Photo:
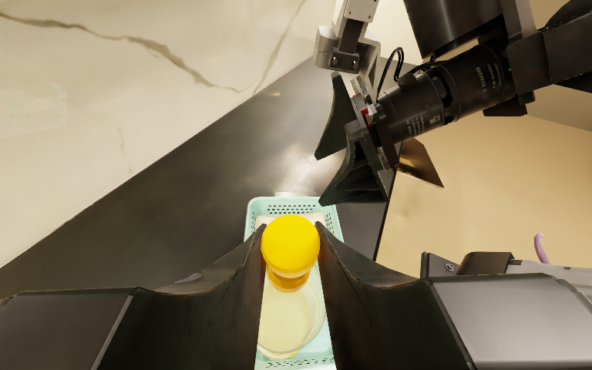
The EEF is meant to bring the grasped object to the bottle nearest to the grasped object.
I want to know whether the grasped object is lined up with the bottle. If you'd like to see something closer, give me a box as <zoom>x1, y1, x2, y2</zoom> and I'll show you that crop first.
<zoom>240, 200, 350, 310</zoom>
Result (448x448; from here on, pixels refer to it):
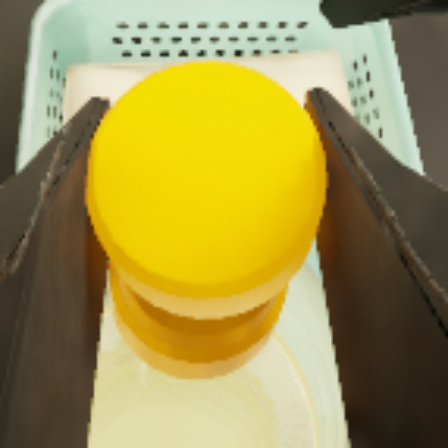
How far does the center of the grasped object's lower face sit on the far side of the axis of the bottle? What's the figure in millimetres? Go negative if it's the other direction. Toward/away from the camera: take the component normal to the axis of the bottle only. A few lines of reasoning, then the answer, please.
Lower end at (208, 200), bottle at (202, 250)
Gap along the axis ≈ 19.0 mm
Pushed straight on, it lands at (201, 251)
Its miss has a component of 1.3 px closer to the camera
Scale that way ≈ 5.96 px/mm
Offset = 1.3 / 5.96 = 0.2 mm
So: -0.2
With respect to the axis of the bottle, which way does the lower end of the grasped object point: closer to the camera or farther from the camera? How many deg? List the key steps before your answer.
If it were straight, the grasped object would be seen about 25° from end-on
It's seen about 17° from end-on
Its upper end leans 25 - 17 = 8° closer to the camera, so its lower end points farther from the camera
So: farther, 8°
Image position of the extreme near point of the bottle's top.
(189, 336)
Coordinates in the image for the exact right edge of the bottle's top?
(284, 262)
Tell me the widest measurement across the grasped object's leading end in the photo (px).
223 px
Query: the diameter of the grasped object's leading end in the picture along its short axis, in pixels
218 px
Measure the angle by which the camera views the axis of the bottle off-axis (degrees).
22°
